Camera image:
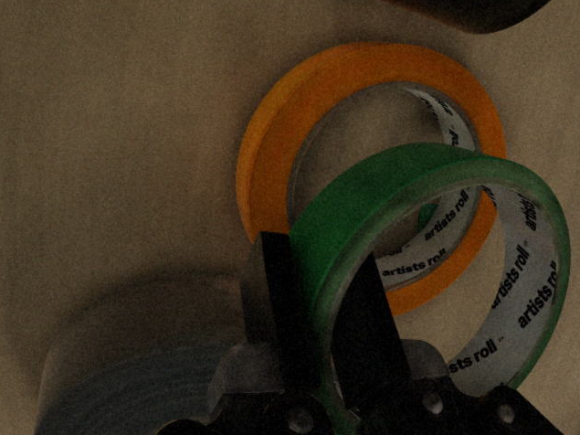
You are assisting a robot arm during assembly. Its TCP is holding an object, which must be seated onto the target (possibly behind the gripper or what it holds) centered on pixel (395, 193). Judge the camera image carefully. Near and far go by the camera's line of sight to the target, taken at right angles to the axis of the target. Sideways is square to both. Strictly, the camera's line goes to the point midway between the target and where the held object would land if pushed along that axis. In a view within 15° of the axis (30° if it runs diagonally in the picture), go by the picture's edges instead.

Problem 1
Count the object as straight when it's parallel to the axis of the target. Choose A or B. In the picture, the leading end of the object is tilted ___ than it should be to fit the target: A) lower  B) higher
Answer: A

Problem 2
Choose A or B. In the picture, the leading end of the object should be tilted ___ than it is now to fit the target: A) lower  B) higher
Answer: B

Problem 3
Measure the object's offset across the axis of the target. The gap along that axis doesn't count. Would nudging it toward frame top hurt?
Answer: No
